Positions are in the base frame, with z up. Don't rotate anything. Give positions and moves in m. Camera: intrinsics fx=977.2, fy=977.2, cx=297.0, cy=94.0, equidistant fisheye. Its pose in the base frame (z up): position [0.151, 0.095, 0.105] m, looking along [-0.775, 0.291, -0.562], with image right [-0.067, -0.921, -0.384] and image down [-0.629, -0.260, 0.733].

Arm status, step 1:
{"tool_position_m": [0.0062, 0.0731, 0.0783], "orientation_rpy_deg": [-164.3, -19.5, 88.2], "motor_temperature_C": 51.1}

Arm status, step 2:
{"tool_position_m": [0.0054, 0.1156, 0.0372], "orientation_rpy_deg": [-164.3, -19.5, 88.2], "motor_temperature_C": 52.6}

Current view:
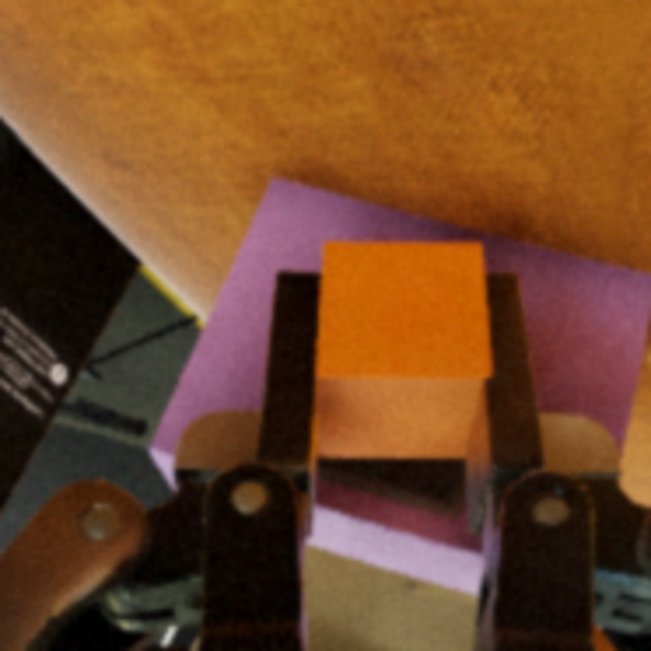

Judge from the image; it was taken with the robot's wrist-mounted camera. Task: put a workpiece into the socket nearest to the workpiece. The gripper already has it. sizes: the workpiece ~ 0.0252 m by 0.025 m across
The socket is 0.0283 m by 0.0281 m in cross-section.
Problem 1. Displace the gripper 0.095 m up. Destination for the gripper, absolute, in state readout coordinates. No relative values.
[0.0054, 0.1156, 0.1322]
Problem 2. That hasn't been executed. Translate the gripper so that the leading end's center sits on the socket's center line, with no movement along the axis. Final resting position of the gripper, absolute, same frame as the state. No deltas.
[0.0054, 0.1156, 0.0376]
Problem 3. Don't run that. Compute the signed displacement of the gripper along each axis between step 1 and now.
[-0.0008, 0.0425, -0.0411]
